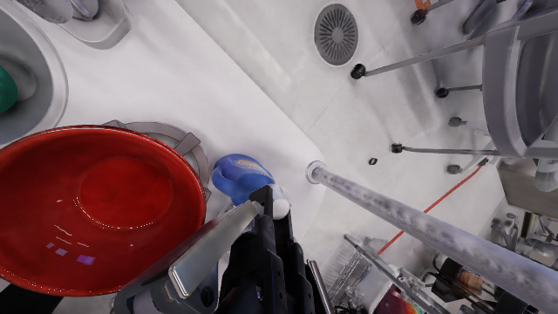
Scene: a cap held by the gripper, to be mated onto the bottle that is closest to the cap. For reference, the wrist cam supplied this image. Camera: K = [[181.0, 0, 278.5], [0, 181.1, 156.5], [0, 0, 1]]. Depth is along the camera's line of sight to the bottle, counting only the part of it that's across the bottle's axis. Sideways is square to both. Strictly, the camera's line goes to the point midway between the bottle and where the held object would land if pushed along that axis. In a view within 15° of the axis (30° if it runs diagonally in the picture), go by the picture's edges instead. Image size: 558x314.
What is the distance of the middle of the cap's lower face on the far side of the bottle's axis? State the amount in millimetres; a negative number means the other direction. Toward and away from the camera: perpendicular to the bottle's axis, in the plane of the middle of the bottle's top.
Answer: -3
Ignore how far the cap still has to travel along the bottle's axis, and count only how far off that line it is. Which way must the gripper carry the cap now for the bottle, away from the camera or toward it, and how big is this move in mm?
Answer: Away from the camera, 3 mm.
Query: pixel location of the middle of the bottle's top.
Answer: (258, 198)
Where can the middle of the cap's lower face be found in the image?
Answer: (269, 196)
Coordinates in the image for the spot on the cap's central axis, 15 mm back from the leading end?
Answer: (275, 204)
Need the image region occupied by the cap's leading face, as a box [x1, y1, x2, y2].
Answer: [256, 183, 282, 209]
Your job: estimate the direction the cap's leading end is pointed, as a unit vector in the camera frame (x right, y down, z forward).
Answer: [-0.38, -0.25, 0.89]
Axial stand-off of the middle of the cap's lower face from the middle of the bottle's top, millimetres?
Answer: 14 mm
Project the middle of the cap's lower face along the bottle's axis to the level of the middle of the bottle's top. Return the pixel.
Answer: (264, 190)
